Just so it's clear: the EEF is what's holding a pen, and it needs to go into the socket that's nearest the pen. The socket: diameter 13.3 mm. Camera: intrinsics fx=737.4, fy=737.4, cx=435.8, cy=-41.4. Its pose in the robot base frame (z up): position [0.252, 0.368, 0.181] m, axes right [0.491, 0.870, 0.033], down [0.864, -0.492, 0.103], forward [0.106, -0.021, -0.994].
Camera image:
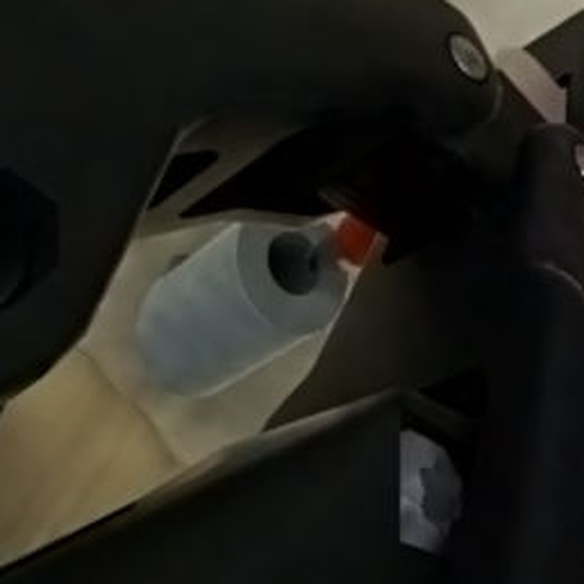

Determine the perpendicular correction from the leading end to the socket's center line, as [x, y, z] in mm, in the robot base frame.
[-2.0, -0.2, -0.7]
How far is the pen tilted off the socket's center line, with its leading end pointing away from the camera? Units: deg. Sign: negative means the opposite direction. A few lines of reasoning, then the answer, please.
If it were straight, the pen would be seen about 42° from end-on
It's seen about 39° from end-on
Its rear end leans 42 - 39 = 3° toward the camera, so its leading end points away from the camera
Answer: 3
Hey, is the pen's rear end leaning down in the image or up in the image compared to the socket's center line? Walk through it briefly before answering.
Leading end at (311, 263)
10 mm back along its center line: (341, 248)
If it were straight, that would be at (341, 243)
The difference has a component of 4.0 px down in the image
At about 5.25 px/mm, that's 4.0 / 5.25 = 0.8 mm
Its rear end leans asin(0.8 / 10) = 5° that way, so its leading end points up in the image
Answer: down
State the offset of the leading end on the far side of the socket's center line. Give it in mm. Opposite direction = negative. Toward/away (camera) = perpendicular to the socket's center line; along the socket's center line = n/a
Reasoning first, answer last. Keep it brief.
Leading end at (311, 263), socket at (294, 262)
Gap along the axis ≈ 4.1 mm
Pushed straight in, it lands at (300, 271)
Its miss has a component of 0.2 px away from the camera
Scale that way ≈ 3.91 px/mm
Offset = 0.2 / 3.91 = 0.1 mm
Answer: 0.1
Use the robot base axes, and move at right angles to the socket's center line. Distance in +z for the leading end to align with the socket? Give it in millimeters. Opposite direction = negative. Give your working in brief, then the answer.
Move down in the image ≈ -2.1 mm, along [0.94, 0.08, 0.34]
Move away from the camera ≈ 0.0 mm, along [0.26, 0.47, -0.84]
z: -2.1 × 0.34 + 0.0 × -0.84 = -0.7 mm
Answer: -0.7
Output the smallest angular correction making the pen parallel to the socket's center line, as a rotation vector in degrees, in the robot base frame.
[-4, -2, 3]
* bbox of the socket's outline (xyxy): [267, 230, 321, 295]
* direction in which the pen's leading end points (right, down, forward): [-0.68, 0.51, 0.52]
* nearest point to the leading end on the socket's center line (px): (306, 254)
